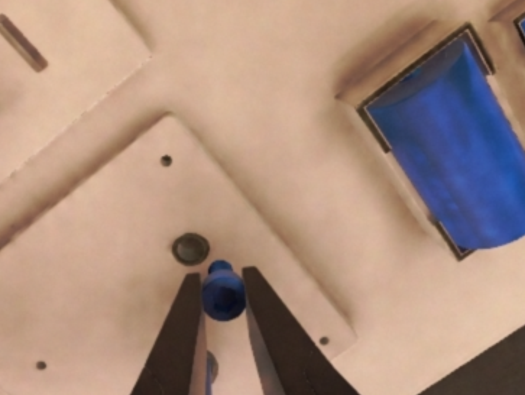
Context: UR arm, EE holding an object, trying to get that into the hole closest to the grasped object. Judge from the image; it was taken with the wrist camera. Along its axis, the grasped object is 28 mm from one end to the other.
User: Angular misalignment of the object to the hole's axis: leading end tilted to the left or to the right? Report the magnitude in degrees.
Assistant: 0°
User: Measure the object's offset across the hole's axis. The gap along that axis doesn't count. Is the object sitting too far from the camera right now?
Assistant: Yes
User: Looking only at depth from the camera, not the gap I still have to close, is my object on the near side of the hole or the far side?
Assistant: It's on the far side.
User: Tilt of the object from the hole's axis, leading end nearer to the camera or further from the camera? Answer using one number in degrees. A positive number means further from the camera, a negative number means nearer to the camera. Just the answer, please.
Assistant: 14
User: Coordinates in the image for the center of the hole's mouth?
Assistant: (190, 249)
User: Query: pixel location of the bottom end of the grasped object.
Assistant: (220, 271)
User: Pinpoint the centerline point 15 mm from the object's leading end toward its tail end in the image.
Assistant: (222, 284)
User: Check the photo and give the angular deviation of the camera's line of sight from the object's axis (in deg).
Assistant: 16
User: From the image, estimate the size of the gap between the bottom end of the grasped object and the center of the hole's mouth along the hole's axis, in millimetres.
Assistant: 3.4
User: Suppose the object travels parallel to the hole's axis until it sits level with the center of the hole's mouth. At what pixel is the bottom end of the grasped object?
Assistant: (219, 266)
